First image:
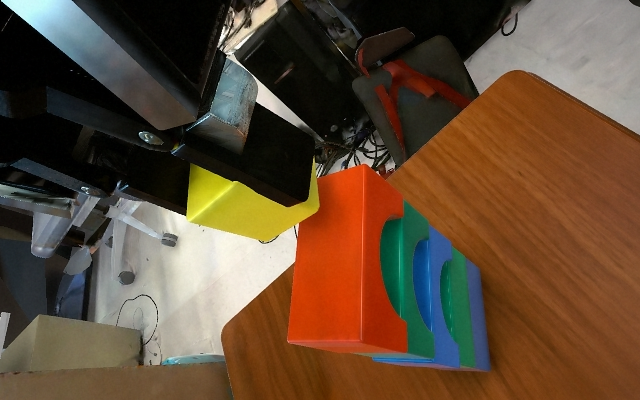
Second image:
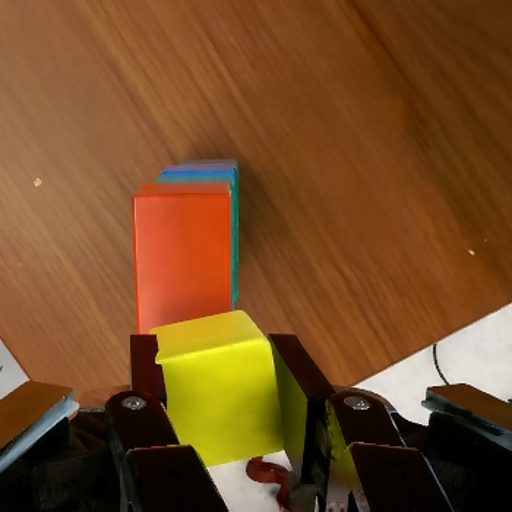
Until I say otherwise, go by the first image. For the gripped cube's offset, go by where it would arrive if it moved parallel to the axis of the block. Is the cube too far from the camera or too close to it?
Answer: Too far from the camera, by 15.2 mm.
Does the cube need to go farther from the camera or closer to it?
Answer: Closer to the camera, by 15.2 mm.
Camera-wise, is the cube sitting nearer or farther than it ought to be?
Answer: farther
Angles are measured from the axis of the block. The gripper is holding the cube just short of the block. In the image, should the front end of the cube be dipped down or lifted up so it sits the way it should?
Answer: down
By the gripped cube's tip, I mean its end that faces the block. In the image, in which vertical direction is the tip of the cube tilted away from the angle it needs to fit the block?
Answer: Up
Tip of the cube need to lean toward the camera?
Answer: No
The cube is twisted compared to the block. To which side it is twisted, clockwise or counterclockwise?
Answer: Counterclockwise
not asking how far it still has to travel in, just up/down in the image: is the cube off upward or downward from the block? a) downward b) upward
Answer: b
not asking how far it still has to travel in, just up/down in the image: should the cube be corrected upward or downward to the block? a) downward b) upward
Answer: a
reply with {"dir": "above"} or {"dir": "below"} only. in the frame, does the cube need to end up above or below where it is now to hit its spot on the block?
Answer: {"dir": "below"}
